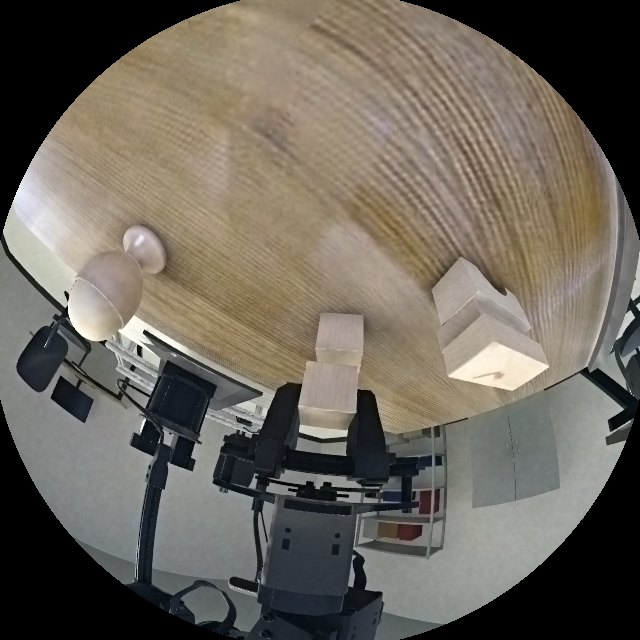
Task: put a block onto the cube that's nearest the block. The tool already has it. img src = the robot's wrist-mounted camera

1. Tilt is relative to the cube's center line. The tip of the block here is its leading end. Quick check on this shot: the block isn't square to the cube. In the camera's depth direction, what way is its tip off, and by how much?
Away from the camera, 5.3°

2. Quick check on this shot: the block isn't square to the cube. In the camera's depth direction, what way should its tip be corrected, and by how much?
Toward the camera, 5.3°

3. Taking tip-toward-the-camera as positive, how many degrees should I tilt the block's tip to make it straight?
5.3 degrees

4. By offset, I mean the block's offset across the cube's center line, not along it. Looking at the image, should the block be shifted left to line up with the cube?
No

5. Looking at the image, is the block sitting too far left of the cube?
Yes

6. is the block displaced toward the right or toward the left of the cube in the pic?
toward the left

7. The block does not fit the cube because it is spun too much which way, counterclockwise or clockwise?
clockwise

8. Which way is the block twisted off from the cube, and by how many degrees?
Clockwise, 5.6°

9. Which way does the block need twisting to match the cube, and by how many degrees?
Counterclockwise, 5.6°

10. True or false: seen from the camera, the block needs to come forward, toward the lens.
False

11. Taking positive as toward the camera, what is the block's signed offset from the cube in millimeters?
+5.3 mm

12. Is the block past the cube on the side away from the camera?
No
